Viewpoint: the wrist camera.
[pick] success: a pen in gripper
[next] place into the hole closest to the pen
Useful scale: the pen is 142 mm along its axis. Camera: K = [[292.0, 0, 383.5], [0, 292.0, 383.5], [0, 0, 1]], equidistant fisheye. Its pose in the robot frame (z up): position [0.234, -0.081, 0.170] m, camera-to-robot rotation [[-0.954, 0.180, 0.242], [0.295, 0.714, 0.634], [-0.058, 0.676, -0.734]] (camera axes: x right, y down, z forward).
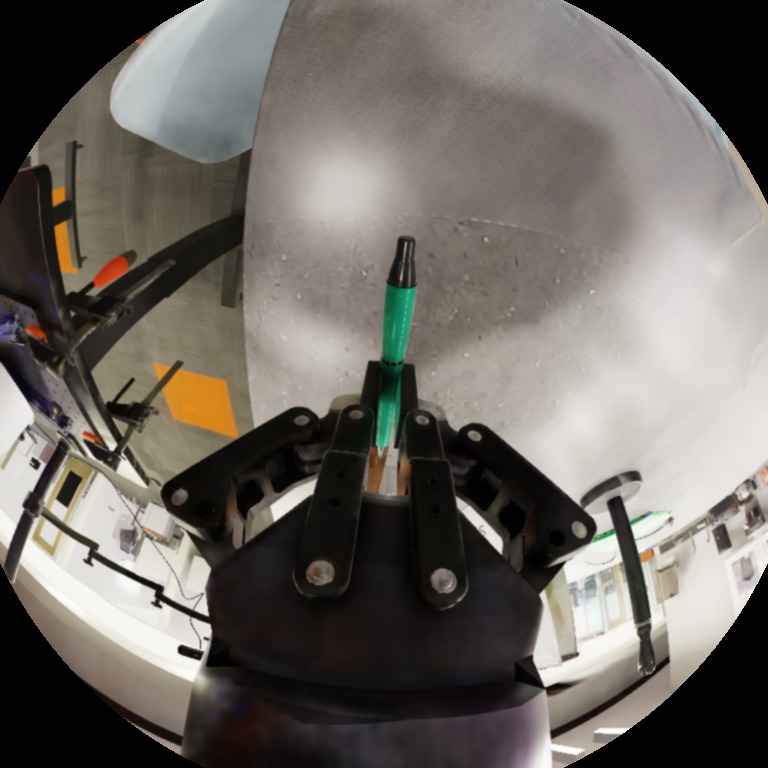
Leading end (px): (379, 458)
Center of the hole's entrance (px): (369, 461)
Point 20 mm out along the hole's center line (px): (371, 444)
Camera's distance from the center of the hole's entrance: 19.6 cm
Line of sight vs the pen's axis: 31 degrees
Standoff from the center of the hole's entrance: 0.3 mm
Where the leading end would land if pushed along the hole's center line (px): (379, 459)
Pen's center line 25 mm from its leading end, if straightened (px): (383, 436)
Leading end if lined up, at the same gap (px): (369, 460)

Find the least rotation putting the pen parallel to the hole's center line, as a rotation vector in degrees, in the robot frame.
[2, -1, -2]

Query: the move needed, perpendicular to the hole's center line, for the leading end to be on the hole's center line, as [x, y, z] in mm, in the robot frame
[6.1, -2.7, 2.6]

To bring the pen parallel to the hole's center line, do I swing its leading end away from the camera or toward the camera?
Toward

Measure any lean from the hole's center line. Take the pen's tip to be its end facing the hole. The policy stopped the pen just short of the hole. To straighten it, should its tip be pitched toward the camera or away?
Its tip should be pitched toward the camera.

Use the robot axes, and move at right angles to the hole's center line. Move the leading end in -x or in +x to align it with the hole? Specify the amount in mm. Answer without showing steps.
6.1 mm +x

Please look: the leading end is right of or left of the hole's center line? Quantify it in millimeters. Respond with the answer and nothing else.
6.5 mm right

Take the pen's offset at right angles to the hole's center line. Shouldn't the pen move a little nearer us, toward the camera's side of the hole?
Yes

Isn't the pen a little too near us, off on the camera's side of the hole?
No

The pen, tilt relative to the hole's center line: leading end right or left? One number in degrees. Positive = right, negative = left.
+2

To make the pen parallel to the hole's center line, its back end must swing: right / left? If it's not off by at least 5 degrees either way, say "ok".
ok
